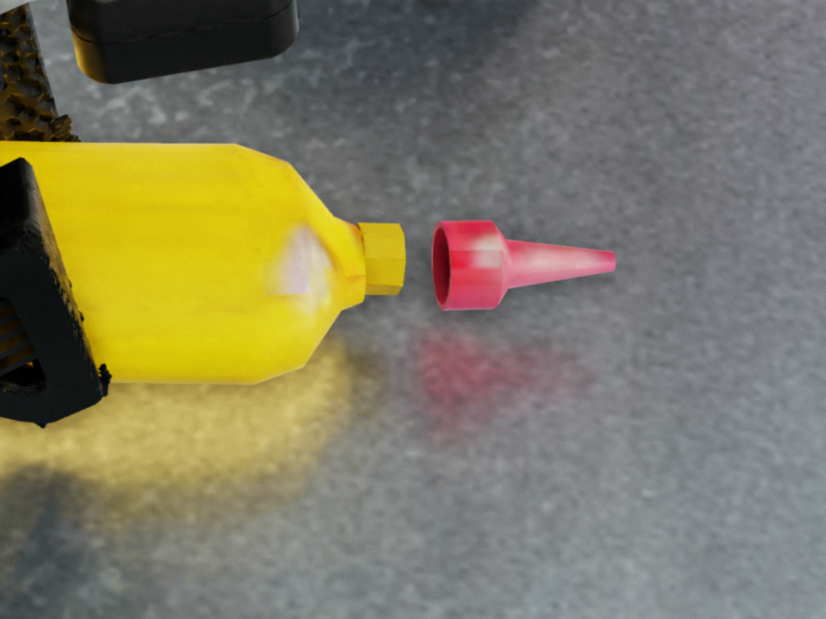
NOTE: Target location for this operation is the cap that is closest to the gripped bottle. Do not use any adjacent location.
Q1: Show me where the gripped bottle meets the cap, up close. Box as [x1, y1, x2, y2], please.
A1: [150, 10, 550, 410]
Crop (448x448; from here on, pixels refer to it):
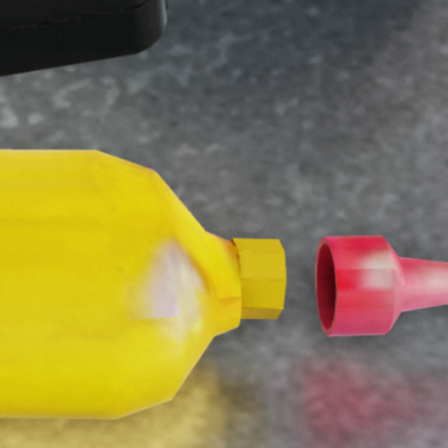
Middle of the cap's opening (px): [327, 286]
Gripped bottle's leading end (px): [277, 279]
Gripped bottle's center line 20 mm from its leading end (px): [175, 277]
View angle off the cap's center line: 79°
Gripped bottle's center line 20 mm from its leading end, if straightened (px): [174, 281]
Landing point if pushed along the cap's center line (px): [325, 278]

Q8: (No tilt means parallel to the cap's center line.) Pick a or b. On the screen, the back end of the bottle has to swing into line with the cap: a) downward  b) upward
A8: a

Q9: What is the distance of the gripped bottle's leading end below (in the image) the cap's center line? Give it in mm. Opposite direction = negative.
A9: -1.6

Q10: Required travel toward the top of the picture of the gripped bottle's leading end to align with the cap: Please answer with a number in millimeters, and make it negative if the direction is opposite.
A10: -1.6

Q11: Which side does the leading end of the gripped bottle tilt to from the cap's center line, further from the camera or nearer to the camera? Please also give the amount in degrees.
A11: Further, 2°

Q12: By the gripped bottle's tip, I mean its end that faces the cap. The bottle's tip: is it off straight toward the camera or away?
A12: Away, by 2°.
